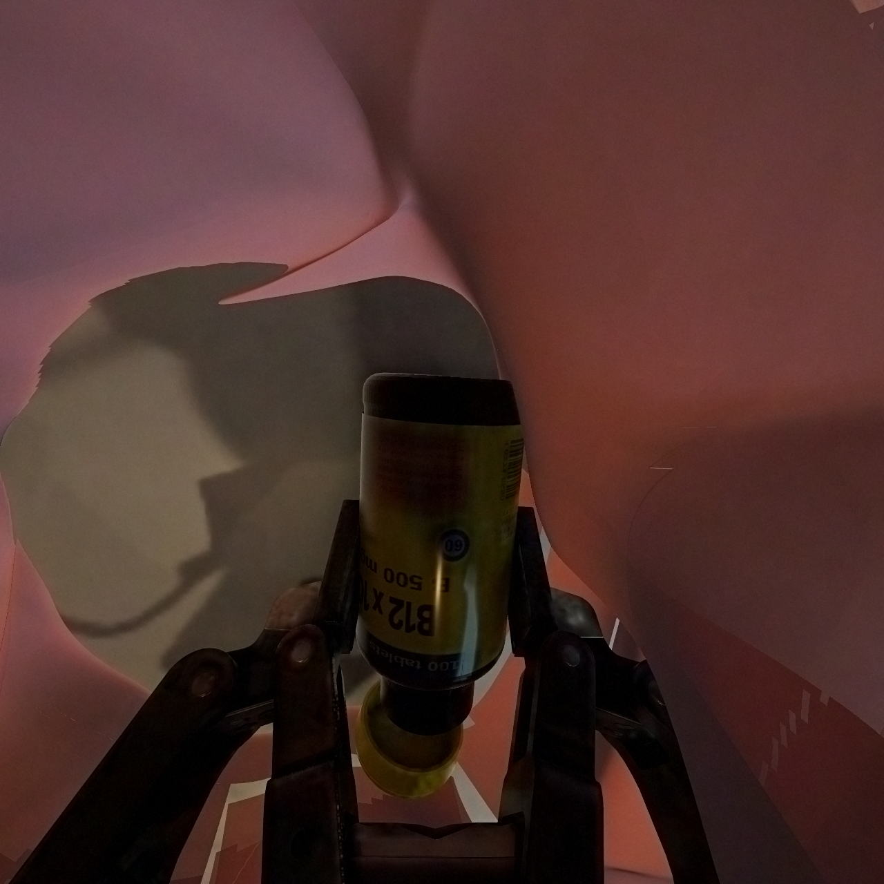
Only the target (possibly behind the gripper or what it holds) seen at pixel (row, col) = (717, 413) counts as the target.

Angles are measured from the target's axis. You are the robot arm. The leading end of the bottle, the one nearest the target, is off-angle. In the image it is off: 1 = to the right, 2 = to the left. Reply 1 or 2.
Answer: 1

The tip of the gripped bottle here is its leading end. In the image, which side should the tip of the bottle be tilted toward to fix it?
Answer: Left

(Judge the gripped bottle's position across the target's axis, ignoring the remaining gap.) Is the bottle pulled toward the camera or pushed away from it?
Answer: pulled
